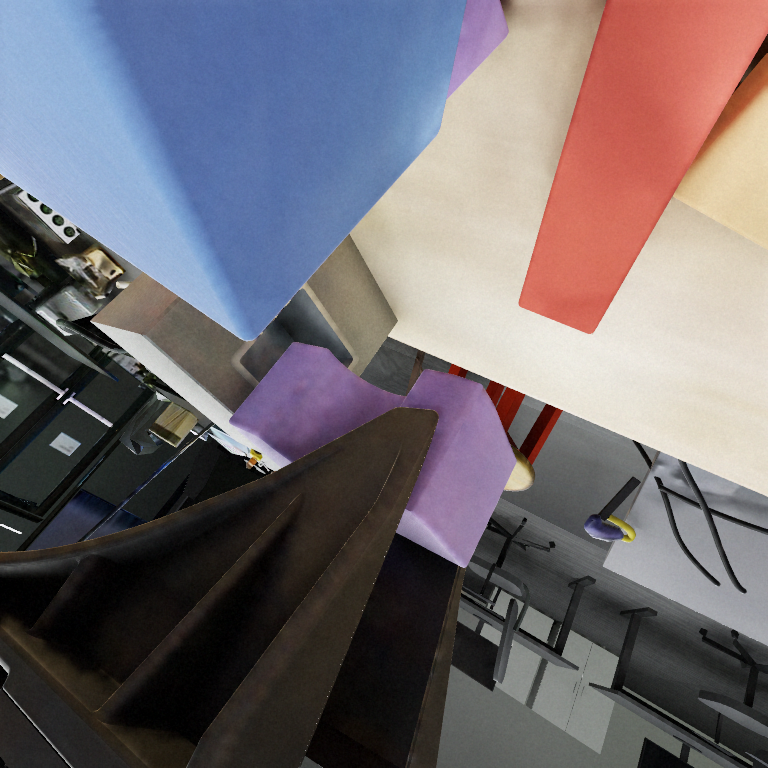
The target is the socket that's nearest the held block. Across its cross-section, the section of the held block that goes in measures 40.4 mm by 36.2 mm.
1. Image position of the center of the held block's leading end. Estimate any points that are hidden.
[293, 412]
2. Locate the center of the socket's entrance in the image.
[303, 360]
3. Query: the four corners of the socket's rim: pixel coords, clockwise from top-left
[302, 286], [354, 359], [304, 428], [238, 361]
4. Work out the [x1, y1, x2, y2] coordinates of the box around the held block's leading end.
[225, 339, 345, 479]
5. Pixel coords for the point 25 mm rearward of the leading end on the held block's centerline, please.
[340, 429]
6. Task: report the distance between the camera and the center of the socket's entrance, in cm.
17.3 cm
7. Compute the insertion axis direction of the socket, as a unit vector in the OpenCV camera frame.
[-0.75, -0.18, 0.63]
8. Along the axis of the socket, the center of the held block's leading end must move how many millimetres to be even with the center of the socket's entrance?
7.9 mm
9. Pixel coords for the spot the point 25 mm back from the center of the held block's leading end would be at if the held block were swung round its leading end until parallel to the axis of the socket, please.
[340, 428]
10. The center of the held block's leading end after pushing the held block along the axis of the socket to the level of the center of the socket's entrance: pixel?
[280, 407]
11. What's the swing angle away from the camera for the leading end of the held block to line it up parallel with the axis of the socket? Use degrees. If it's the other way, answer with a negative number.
1
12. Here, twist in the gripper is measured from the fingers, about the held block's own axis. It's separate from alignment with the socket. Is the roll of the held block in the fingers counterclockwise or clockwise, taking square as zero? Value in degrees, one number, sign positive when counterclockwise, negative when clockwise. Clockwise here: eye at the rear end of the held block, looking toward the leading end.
0
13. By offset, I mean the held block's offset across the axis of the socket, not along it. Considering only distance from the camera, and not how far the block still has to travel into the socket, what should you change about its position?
Move it farther from the camera
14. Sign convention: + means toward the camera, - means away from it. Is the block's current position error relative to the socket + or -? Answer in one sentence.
The error is +.
